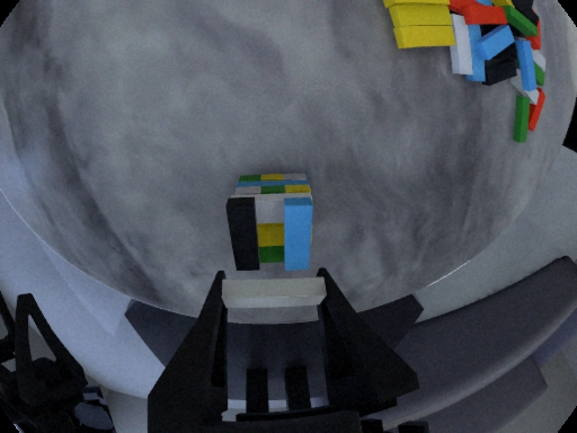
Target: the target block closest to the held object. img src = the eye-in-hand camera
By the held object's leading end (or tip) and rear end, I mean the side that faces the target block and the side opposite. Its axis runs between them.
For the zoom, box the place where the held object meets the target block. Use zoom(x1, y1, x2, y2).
zoom(180, 190, 330, 340)
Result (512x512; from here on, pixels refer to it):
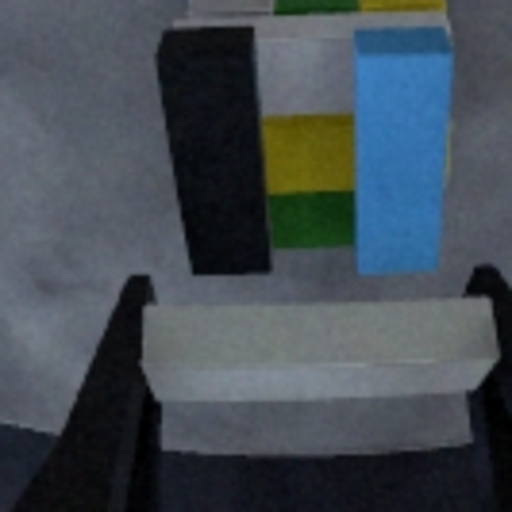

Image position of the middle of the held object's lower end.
(317, 322)

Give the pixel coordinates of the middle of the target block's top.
(310, 161)

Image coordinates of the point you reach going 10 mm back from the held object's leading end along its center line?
(320, 383)

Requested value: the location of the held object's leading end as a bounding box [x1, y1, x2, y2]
[143, 294, 491, 342]

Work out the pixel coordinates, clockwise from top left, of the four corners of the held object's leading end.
(143, 302), (491, 294), (467, 334), (157, 342)

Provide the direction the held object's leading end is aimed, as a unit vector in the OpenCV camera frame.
[-0.08, -0.78, 0.62]

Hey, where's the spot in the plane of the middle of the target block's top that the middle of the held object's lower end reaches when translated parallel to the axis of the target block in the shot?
(311, 159)

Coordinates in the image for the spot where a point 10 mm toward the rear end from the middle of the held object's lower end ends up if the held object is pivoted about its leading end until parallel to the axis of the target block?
(319, 372)

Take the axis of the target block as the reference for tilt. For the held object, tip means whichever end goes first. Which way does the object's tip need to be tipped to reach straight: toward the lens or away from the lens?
Away from the lens, by 20°.

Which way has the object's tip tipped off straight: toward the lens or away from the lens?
Toward the lens, by 20°.

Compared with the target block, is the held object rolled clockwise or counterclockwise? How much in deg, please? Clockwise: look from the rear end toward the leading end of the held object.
clockwise, 4°

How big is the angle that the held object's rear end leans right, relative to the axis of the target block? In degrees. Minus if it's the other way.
1

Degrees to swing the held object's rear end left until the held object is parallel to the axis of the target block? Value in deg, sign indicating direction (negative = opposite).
1

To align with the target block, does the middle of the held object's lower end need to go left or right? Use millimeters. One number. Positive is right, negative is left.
-0.3

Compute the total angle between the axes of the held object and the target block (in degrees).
20°
